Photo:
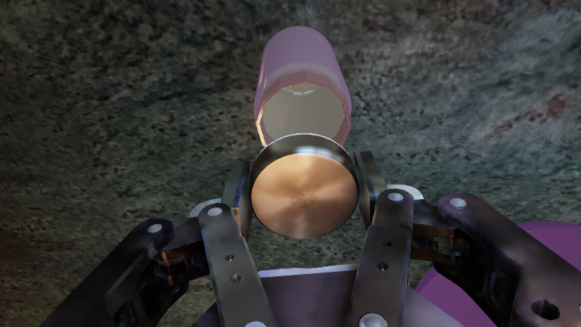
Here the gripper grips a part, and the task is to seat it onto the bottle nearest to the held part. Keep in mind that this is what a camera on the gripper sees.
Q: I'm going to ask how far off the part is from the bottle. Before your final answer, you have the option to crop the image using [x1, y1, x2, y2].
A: [160, 37, 450, 327]
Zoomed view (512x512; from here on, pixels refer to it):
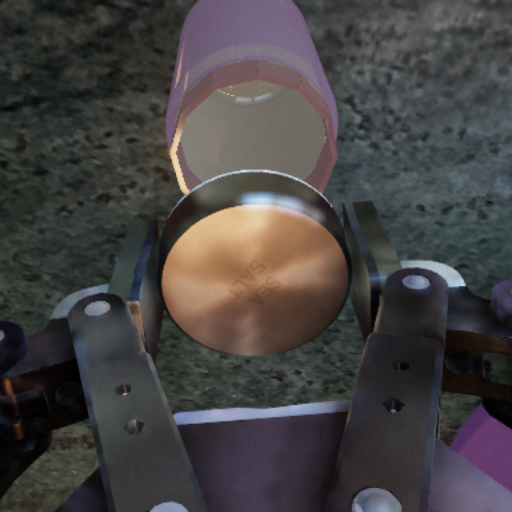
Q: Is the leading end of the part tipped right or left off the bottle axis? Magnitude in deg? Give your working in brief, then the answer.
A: Leading end at [252, 250]
10 mm back along its center line: [254, 275]
If it were straight, that would be at [253, 273]
The difference has a component of 0.7 px right
At about 4.34 px/mm, that's 0.7 / 4.34 = 0.2 mm
Its back end leans asin(0.2 / 10) = 1° that way, so its leading end points left
Answer: Left, 1°
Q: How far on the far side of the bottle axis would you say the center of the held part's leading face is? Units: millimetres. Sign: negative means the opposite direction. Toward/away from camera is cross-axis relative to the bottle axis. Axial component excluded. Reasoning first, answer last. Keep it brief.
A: Leading end at [252, 250], bottle at [254, 154]
Gap along the axis ≈ 3.7 mm
Pushed straight on, it lands at [251, 242]
Its miss has a component of 87.9 px to the far side
Scale that way ≈ 3.7 px/mm
Offset = 87.9 / 3.7 = 23.8 mm
Answer: 23.8
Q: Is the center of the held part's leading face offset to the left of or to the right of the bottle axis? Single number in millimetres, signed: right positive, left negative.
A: -2.2
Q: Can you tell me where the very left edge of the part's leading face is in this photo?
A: [160, 258]
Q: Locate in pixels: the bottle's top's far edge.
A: [259, 226]
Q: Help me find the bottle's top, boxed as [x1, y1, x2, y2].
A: [172, 74, 337, 226]
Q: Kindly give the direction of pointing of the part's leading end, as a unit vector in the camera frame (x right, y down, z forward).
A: [-0.03, -0.52, 0.85]
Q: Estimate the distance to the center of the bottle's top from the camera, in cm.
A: 16.8 cm
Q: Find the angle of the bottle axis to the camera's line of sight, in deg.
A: 25°
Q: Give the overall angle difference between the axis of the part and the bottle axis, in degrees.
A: 2°
